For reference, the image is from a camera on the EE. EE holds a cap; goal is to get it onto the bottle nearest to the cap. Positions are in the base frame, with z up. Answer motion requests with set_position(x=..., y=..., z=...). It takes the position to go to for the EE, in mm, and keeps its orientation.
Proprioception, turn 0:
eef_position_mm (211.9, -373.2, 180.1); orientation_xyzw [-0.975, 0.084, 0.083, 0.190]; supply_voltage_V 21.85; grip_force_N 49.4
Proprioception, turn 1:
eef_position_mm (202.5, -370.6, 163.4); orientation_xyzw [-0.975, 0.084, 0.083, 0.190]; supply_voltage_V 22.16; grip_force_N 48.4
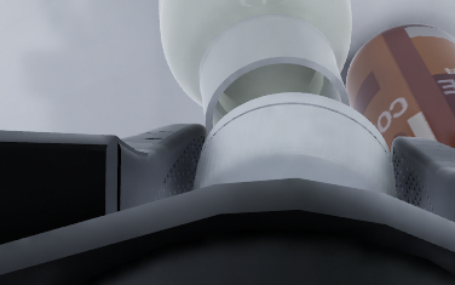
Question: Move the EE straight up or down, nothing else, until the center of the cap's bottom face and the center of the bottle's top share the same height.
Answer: set_position(x=202.5, y=-370.6, z=140.7)

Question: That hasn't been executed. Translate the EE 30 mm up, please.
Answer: set_position(x=202.5, y=-370.6, z=193.4)

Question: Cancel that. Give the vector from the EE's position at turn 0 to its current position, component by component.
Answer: (-9.4, 2.6, -16.7)
